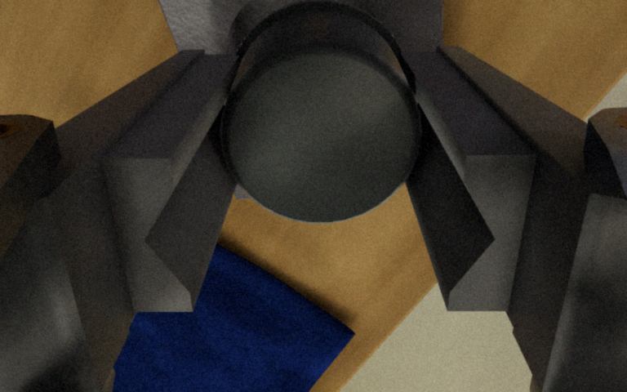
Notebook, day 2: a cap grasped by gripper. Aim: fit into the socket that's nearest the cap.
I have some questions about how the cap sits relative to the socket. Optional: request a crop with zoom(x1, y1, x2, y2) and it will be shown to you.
zoom(130, 0, 460, 330)
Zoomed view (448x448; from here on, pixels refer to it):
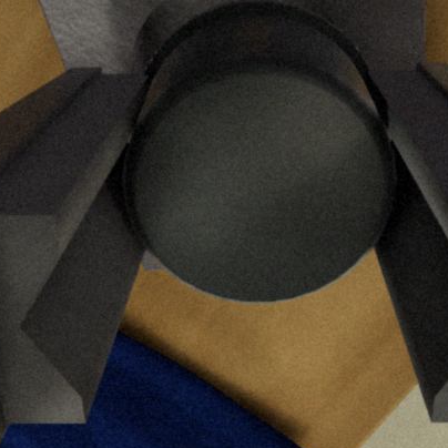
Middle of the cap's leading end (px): [257, 125]
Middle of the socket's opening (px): [240, 88]
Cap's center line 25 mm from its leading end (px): [259, 194]
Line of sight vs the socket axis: 27°
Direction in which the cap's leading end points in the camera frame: [0.00, -0.52, 0.85]
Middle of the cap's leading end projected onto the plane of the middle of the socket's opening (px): [260, 79]

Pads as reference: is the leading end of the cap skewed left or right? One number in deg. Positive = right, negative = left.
-1

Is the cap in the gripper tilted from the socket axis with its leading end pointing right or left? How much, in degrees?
Left, 2°

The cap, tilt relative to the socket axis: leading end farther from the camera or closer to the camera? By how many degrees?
Farther, 10°

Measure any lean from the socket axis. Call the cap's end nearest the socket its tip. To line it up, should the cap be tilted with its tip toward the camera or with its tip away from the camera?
Tilt it 10° with its tip toward the camera.

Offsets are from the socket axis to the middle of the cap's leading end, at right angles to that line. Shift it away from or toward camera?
Away

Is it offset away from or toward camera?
Toward
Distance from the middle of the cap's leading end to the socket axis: 4.1 mm
